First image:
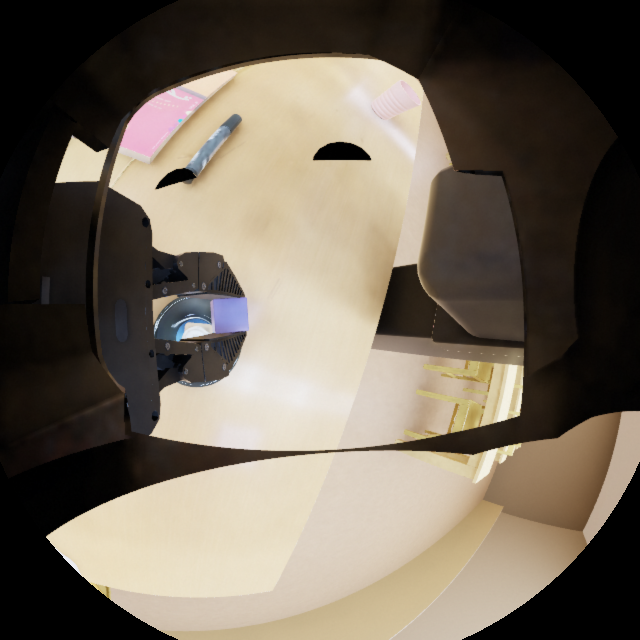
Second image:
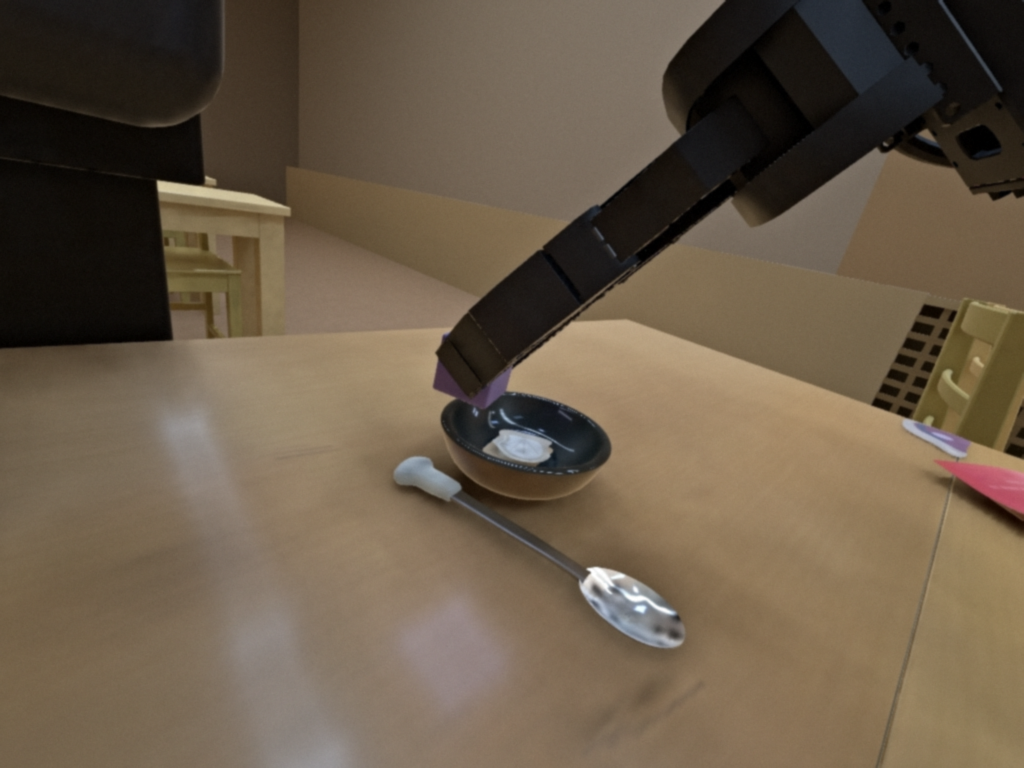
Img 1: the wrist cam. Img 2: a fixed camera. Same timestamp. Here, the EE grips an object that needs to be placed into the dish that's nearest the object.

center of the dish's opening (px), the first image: (198, 341)
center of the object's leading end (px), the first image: (226, 315)
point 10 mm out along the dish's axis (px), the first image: (199, 342)
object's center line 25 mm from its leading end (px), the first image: (230, 315)
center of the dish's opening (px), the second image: (526, 424)
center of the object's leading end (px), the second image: (470, 390)
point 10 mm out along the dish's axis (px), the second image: (530, 408)
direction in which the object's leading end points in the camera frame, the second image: [-0.24, 0.89, 0.39]
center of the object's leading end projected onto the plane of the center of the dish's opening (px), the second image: (464, 425)
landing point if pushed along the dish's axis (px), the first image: (221, 315)

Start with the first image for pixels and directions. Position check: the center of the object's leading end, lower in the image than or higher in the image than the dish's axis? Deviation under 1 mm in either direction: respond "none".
higher

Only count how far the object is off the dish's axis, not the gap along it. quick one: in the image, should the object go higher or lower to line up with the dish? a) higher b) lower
b

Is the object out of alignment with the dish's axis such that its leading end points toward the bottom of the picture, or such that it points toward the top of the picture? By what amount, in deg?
0°

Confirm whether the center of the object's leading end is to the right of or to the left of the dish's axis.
right

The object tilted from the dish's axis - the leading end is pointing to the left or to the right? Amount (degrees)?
right, 4°

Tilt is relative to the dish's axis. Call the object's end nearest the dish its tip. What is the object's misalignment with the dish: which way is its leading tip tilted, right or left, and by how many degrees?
Right, 4 degrees

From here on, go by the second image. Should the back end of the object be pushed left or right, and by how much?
Left, 4°

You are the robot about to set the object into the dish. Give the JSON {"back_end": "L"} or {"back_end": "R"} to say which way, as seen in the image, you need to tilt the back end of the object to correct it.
{"back_end": "L"}
